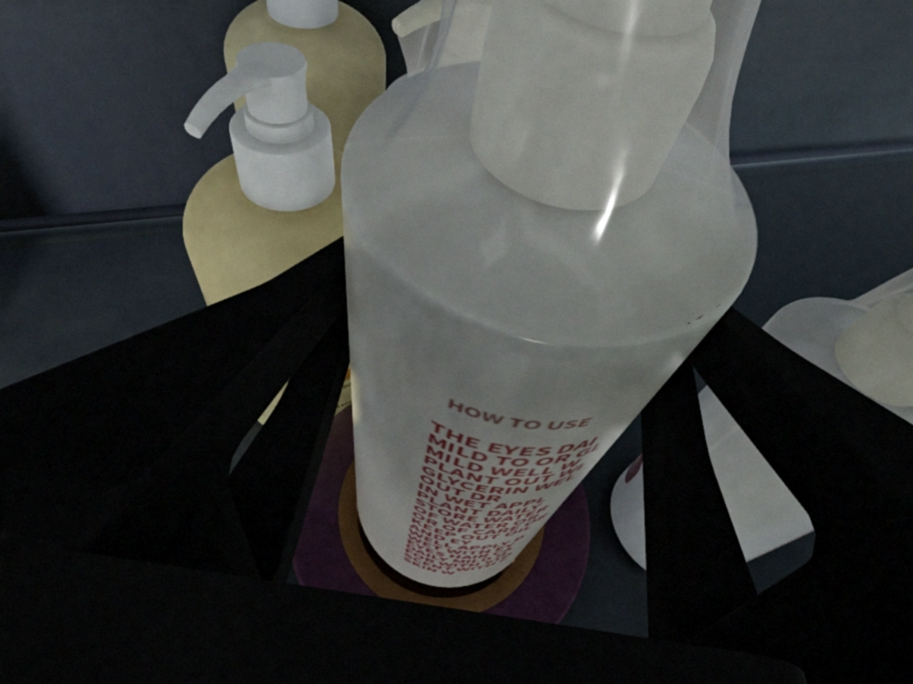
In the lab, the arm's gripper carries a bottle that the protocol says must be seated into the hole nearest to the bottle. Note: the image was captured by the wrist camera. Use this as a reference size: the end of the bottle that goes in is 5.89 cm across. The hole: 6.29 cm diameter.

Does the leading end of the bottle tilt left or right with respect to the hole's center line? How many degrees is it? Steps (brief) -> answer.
Leading end at x=447, y=493
50 mm back along its center line: x=469, y=427
If it were straight, that would be at x=468, y=425
The difference has a component of 1.2 px right
At about 3.87 px/mm, that's 1.2 / 3.87 = 0.3 mm
Its upper end leans asin(0.3 / 50) = 0° that way
Final answer: 0 degrees
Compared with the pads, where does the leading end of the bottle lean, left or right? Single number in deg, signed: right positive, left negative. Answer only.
-1
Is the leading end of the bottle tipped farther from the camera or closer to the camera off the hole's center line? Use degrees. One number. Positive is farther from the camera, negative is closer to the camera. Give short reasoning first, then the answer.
If it were straight, the bottle would be seen about 21° from end-on
It's seen about 20° from end-on
Its upper end leans 21 - 20 = 1° closer to the camera, so its leading end points farther from the camera
Final answer: 1
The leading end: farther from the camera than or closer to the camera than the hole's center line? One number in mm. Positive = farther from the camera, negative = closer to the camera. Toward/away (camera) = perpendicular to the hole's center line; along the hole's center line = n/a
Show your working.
Leading end at x=447, y=493, hole at x=443, y=505
Gap along the axis ≈ 21.7 mm
Pushed straight in, it lands at x=440, y=514
Its miss has a component of 9.9 px closer to the camera
Scale that way ≈ 2.7 px/mm
Offset = 9.9 / 2.7 = 3.7 mm
Final answer: -3.7
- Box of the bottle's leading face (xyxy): [357, 414, 533, 587]
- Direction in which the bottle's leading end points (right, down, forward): [-0.13, 0.56, 0.82]
